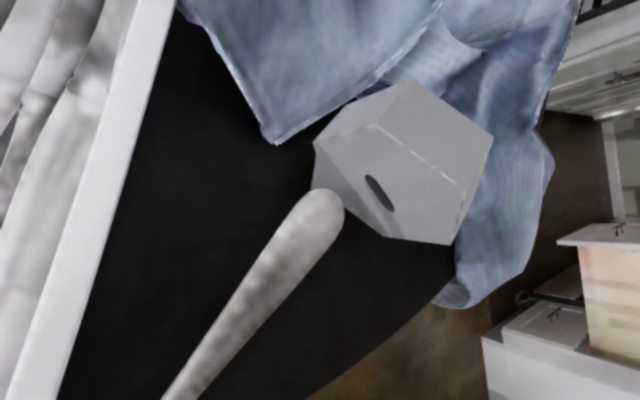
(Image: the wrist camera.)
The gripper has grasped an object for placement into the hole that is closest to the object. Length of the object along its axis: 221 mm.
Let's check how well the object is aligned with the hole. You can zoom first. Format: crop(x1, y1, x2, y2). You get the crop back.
crop(160, 70, 490, 400)
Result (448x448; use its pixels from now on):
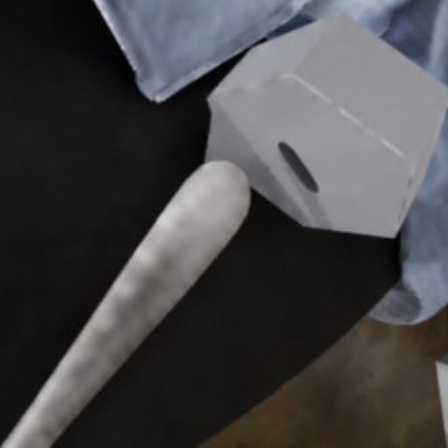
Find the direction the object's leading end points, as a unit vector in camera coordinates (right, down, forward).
[0.59, -0.75, 0.29]
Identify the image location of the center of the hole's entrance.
(298, 168)
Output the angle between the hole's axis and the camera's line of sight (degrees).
57.9
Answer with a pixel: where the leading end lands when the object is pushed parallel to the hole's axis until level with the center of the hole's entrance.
(269, 132)
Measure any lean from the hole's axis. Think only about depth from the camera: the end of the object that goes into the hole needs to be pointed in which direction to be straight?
Away from the camera
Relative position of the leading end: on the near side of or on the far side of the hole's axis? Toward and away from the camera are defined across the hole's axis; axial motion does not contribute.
Near side
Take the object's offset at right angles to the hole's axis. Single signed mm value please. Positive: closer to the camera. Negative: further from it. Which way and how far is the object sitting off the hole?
7
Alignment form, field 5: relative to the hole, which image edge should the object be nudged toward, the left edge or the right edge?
Right edge
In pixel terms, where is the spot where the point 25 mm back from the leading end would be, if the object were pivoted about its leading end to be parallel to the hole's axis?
(185, 242)
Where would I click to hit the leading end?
(240, 170)
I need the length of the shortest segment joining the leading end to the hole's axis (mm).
15
